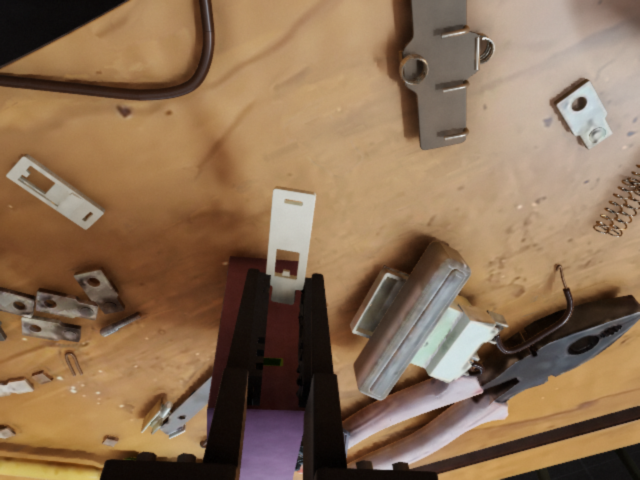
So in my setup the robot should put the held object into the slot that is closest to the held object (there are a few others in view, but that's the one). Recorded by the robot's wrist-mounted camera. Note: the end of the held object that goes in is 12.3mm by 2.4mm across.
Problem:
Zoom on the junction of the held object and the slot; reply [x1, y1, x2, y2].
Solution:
[180, 190, 400, 410]
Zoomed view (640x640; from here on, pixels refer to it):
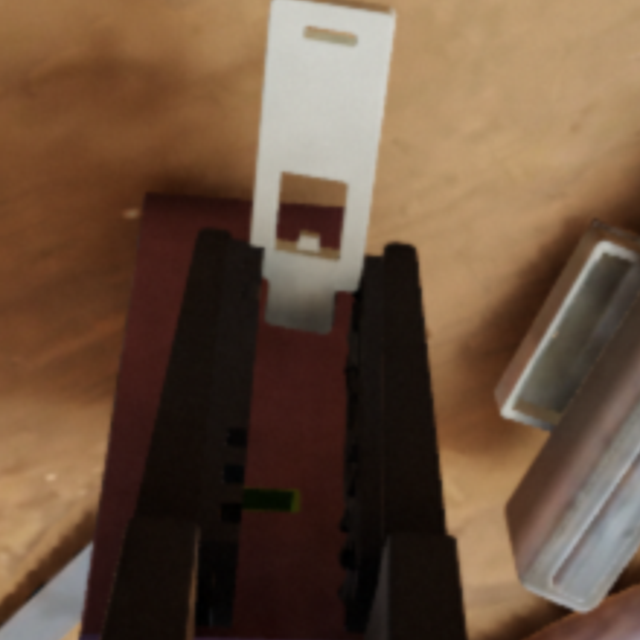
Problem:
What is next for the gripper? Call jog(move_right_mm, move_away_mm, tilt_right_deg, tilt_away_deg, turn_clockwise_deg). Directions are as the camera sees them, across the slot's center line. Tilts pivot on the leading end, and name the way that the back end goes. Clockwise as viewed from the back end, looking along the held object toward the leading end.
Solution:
jog(-4.3, -6.9, 1, -8, -11)
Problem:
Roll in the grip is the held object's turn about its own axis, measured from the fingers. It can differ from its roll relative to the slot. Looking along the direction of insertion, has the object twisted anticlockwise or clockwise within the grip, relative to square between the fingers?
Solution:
clockwise
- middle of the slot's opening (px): (239,498)
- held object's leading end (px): (298,323)
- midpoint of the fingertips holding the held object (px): (302,287)
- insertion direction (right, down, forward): [-0.15, 0.79, 0.59]
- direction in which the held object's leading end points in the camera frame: [-0.13, 0.87, 0.47]
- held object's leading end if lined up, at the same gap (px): (254,363)
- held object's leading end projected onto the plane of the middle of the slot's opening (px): (280,457)
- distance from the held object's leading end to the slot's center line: 8.1 mm
